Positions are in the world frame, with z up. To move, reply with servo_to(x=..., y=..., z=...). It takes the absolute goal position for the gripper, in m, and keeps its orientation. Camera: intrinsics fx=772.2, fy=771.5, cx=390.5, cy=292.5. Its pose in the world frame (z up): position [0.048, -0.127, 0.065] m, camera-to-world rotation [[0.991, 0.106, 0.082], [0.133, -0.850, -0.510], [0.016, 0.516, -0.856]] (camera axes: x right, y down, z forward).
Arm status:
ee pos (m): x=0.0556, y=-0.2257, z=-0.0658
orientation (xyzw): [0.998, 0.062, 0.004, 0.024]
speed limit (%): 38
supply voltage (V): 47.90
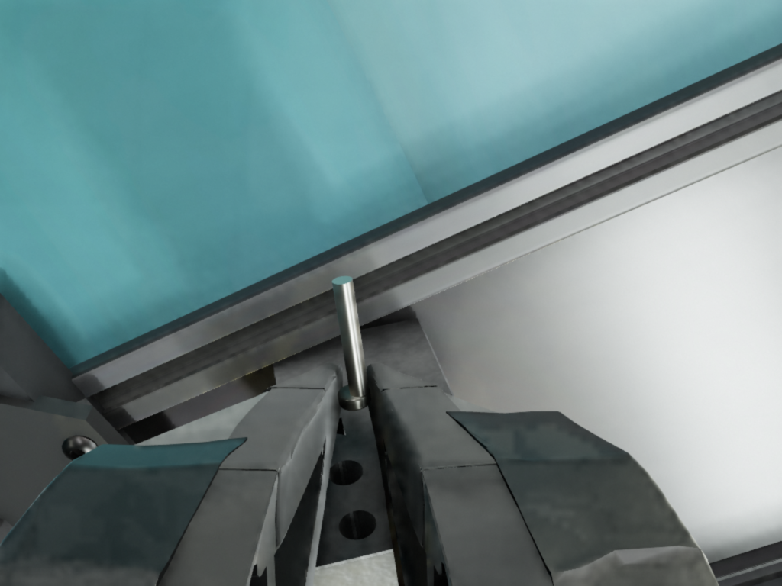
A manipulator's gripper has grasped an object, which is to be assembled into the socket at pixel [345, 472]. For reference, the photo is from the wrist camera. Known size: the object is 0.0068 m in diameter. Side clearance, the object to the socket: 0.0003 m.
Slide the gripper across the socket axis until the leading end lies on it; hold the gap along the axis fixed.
servo_to(x=0.0520, y=-0.2266, z=-0.0605)
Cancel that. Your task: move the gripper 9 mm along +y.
servo_to(x=0.0556, y=-0.2167, z=-0.0658)
